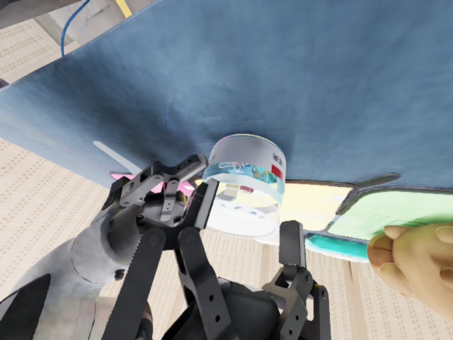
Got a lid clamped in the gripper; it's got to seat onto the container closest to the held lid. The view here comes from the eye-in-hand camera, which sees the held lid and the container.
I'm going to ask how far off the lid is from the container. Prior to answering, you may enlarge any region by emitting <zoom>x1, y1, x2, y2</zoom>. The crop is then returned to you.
<zoom>140, 110, 320, 290</zoom>
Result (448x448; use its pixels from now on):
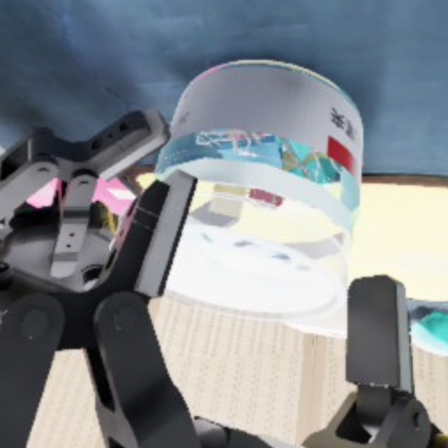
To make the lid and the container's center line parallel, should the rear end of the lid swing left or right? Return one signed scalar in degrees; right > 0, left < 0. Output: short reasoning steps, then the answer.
Leading end at (228, 253)
10 mm back along its center line: (224, 274)
If it were straight, that would be at (223, 275)
The difference has a component of 0.7 px right
At about 2.29 px/mm, that's 0.7 / 2.29 = 0.3 mm
Its rear end leans asin(0.3 / 10) = 2° that way, so its leading end points left
Answer: -2
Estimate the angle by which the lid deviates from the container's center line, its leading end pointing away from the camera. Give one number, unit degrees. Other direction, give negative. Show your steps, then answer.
If it were straight, the lid would be seen about 75° from end-on
It's seen about 68° from end-on
Its rear end leans 75 - 68 = 7° towards the camera, so its leading end points away from the camera
Answer: 7
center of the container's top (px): (246, 228)
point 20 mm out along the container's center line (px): (238, 269)
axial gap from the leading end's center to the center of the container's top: 14.9 mm
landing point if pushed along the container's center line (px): (235, 222)
